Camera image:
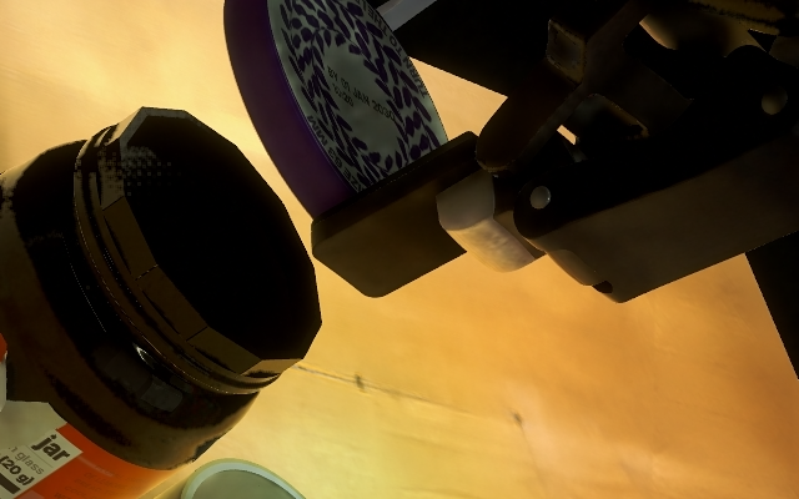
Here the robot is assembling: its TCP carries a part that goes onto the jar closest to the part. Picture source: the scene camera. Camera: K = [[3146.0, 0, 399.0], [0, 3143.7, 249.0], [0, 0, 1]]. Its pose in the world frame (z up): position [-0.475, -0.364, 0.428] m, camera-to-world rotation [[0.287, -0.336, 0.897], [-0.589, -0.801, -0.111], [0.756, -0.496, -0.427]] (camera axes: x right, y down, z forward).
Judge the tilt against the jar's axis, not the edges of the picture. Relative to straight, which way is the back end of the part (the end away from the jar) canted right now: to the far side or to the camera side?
Far side
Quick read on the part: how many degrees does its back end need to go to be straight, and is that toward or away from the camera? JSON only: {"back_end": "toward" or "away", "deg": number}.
{"back_end": "toward", "deg": 3.1}
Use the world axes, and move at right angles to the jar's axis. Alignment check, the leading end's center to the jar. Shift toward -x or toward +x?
+x
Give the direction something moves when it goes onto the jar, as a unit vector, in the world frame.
[0.00, 0.00, -1.00]
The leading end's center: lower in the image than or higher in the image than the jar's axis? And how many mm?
7 mm higher
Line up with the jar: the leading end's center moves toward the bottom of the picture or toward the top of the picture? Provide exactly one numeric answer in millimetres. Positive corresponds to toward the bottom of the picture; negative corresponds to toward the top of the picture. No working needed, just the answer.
7
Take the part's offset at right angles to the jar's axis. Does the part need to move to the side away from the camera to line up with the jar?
Yes
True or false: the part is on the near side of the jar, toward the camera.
True
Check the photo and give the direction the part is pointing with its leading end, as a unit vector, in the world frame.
[-0.05, 0.09, -0.99]
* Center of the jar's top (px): (222, 231)
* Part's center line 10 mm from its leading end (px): (366, 97)
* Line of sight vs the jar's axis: 62.2°
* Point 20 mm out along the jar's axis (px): (296, 180)
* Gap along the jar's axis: 36 mm
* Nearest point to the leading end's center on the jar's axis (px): (356, 139)
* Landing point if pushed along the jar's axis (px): (188, 213)
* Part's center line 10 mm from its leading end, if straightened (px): (362, 93)
